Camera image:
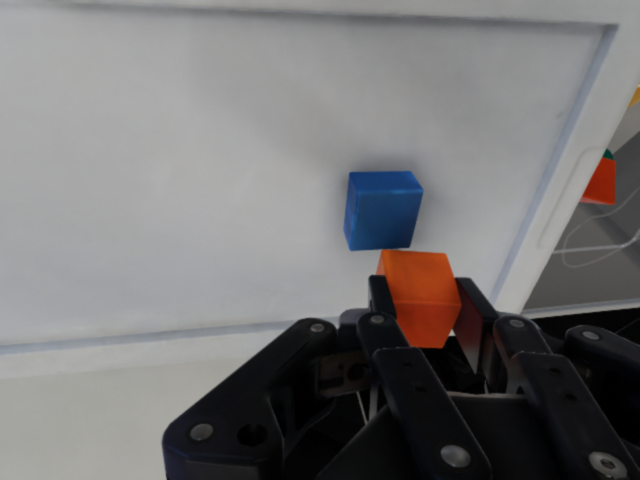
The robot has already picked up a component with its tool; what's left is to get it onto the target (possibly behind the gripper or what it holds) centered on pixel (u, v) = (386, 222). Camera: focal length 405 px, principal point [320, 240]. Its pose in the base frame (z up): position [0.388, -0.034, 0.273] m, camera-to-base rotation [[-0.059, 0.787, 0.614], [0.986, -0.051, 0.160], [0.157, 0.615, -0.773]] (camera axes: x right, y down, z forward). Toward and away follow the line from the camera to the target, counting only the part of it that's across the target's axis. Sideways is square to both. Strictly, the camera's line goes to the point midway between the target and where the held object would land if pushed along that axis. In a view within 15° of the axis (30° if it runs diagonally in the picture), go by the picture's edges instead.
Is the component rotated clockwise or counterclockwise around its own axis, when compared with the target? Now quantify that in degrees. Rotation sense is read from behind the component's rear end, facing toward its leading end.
clockwise, 1°
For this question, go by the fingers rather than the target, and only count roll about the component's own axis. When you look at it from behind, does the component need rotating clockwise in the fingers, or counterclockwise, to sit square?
counterclockwise
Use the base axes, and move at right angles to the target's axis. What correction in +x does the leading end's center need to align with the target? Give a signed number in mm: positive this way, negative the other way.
-22
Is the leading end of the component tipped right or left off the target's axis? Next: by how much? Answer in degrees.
right, 10°
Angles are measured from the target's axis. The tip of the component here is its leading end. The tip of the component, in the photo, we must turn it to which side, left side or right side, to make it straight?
left
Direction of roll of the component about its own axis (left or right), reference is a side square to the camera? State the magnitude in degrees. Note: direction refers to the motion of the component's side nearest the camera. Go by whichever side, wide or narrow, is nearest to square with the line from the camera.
right, 21°
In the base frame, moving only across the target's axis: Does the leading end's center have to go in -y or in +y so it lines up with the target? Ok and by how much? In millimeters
-y, 10 mm
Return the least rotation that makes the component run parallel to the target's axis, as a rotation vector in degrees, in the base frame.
[-9, -3, 0]
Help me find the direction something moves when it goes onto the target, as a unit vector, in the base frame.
[0.00, 0.00, -1.00]
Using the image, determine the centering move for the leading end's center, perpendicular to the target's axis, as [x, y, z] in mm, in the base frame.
[-21.8, -10.3, 0.0]
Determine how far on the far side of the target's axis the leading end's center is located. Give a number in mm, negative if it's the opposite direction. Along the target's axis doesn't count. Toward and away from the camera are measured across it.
24
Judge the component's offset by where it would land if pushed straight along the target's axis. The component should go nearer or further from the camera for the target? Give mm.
Nearer, 24 mm.
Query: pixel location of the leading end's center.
[406, 273]
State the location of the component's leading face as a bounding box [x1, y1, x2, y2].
[370, 248, 446, 296]
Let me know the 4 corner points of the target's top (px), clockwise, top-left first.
[357, 191], [426, 189], [410, 249], [349, 252]
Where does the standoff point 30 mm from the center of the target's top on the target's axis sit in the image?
[408, 267]
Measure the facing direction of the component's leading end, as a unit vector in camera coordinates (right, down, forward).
[0.01, -0.66, 0.76]
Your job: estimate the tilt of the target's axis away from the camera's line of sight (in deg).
40°
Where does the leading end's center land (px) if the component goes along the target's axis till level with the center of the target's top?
[399, 258]
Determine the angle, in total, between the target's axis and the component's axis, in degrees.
10°
